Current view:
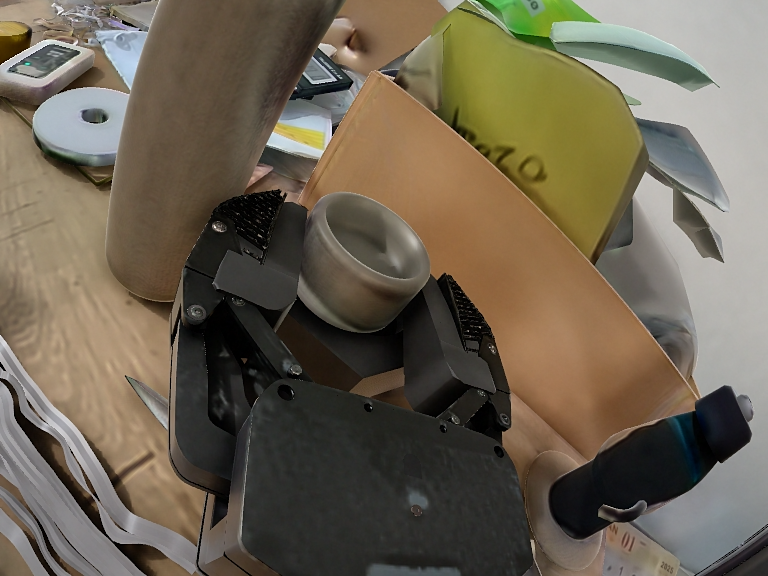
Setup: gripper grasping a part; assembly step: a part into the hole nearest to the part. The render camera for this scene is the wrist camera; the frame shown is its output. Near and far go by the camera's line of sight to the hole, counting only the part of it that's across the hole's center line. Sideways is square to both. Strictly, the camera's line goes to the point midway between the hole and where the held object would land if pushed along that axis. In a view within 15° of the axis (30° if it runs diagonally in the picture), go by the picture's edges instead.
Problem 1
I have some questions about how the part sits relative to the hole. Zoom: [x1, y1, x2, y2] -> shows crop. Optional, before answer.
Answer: [140, 150, 450, 460]
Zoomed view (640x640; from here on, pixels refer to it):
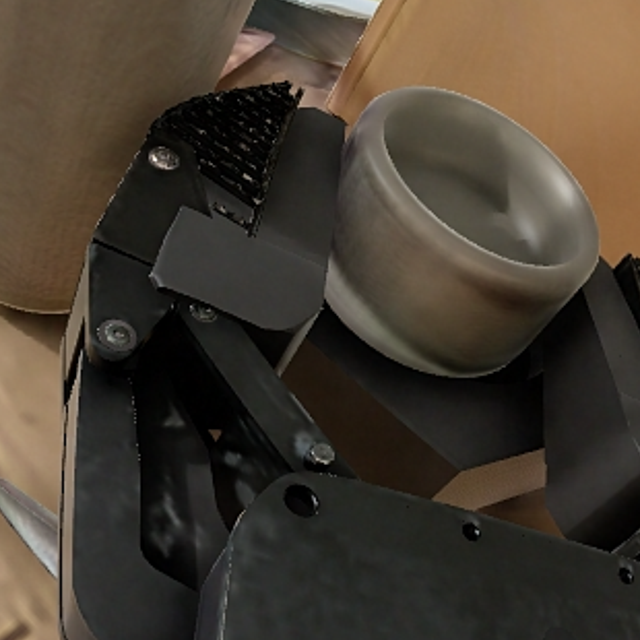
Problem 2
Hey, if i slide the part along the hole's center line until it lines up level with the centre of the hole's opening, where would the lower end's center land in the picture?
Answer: (413, 281)
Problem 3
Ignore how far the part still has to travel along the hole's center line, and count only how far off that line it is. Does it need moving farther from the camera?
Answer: Yes.
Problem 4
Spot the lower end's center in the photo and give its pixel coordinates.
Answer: (415, 279)
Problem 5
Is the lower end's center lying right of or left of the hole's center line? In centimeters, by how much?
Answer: 0.88 cm left
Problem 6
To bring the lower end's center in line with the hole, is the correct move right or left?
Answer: Right
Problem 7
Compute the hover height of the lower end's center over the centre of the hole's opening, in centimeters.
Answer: 0.08
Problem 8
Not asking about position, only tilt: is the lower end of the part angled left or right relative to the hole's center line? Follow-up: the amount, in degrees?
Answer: 0 deg
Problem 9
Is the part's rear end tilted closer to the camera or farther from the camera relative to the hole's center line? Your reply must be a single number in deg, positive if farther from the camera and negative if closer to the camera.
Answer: 0
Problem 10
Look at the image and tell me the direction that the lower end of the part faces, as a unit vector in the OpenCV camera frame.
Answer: [-0.52, 0.63, 0.57]
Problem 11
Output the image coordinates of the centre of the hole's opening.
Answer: (458, 280)
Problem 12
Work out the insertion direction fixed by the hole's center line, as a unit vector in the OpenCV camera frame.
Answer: [-0.53, 0.62, 0.58]
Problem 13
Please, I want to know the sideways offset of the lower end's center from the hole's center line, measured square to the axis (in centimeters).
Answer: 1.43
